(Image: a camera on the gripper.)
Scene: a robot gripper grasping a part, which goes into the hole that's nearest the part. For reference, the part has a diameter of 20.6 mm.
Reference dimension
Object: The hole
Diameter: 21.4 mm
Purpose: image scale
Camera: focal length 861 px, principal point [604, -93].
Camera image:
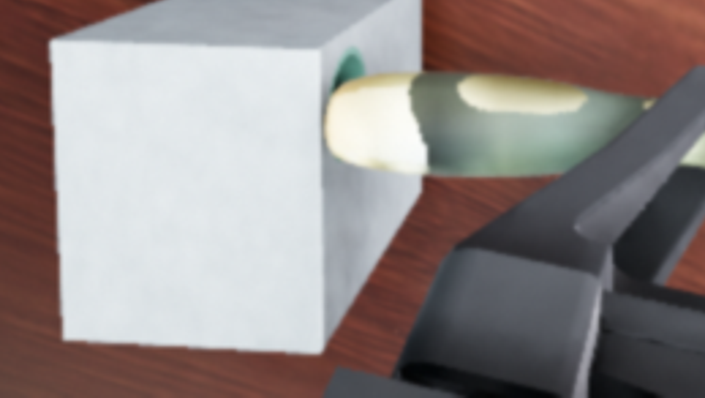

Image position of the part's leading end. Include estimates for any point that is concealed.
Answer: [330, 119]
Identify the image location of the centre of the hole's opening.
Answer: [348, 103]
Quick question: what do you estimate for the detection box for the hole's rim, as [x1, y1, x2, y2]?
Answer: [330, 54, 364, 153]
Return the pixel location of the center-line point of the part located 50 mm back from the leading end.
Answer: [573, 127]
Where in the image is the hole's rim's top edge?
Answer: [353, 54]
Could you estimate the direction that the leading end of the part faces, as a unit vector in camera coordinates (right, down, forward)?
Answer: [-1.00, -0.02, 0.04]
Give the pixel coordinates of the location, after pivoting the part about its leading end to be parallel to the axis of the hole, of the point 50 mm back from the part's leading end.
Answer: [573, 128]
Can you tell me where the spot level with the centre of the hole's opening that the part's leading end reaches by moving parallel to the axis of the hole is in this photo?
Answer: [325, 118]
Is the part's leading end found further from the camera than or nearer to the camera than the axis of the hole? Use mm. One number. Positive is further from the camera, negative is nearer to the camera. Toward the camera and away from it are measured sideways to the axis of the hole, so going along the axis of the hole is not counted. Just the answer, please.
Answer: -12.8
